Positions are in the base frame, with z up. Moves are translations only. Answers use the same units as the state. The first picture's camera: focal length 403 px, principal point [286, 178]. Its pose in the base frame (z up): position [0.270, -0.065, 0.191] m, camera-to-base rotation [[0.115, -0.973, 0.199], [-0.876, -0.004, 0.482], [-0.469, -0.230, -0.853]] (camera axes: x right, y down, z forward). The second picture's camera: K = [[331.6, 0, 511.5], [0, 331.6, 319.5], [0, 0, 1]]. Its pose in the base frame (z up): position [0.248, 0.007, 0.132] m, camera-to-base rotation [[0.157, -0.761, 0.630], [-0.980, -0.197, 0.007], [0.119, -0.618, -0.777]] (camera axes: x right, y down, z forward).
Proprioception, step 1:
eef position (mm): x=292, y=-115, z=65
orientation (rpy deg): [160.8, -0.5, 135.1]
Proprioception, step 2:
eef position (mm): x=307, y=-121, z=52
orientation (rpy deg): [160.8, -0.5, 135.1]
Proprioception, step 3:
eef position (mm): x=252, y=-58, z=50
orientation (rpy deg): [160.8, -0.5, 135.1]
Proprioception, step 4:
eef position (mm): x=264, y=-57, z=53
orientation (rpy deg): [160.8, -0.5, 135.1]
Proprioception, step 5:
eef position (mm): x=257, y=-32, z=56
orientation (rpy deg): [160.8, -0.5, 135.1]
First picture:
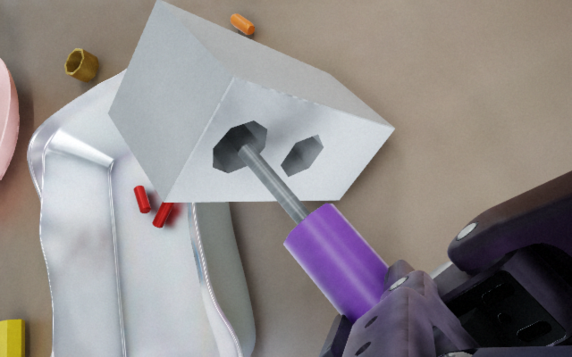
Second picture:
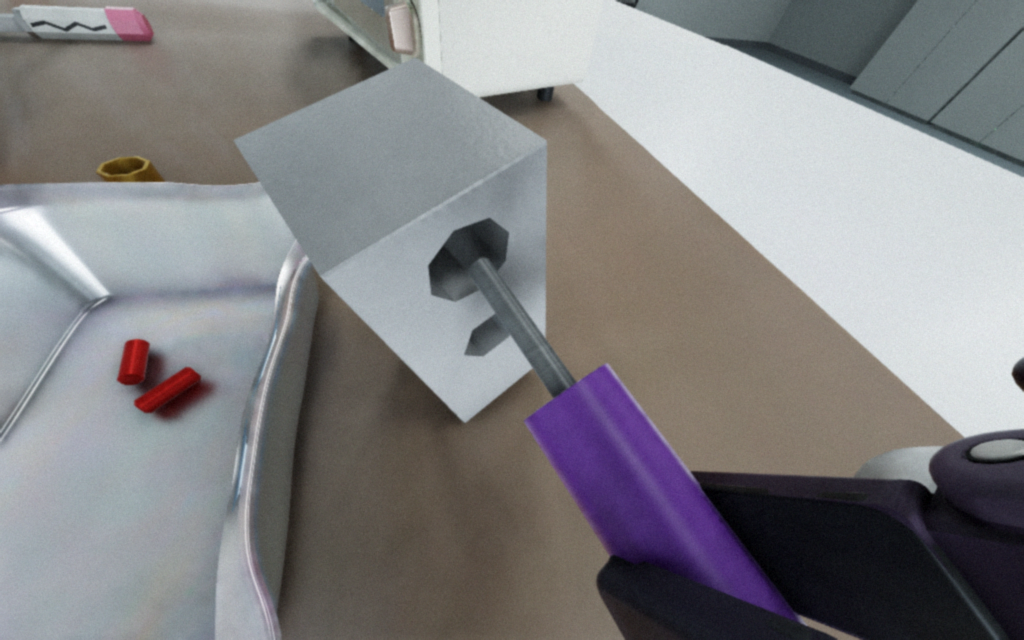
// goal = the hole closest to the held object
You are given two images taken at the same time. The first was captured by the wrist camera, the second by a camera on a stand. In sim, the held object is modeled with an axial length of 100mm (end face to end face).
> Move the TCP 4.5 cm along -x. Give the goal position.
x=212, y=-32, z=56
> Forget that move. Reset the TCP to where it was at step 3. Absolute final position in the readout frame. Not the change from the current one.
x=252, y=-58, z=50
